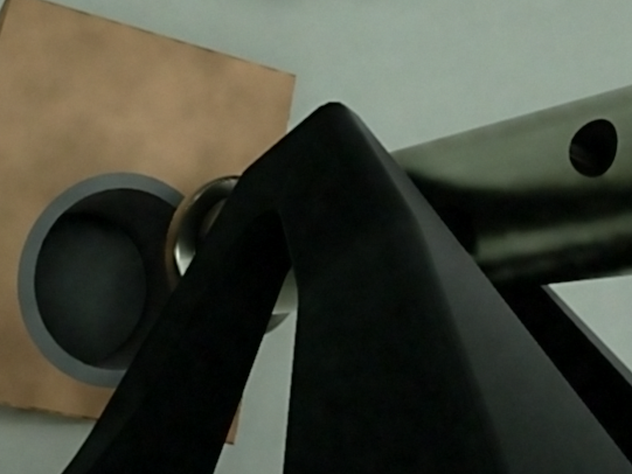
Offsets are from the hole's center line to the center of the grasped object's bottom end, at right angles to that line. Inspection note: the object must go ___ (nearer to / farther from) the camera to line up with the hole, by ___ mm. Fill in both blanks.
Nearer to, 9.9 mm
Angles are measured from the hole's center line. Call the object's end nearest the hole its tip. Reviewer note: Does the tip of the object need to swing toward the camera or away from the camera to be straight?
The tip needs to swing 12° away from the camera.
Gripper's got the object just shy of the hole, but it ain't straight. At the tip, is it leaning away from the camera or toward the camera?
Toward
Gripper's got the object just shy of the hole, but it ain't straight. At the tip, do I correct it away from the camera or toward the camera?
Away
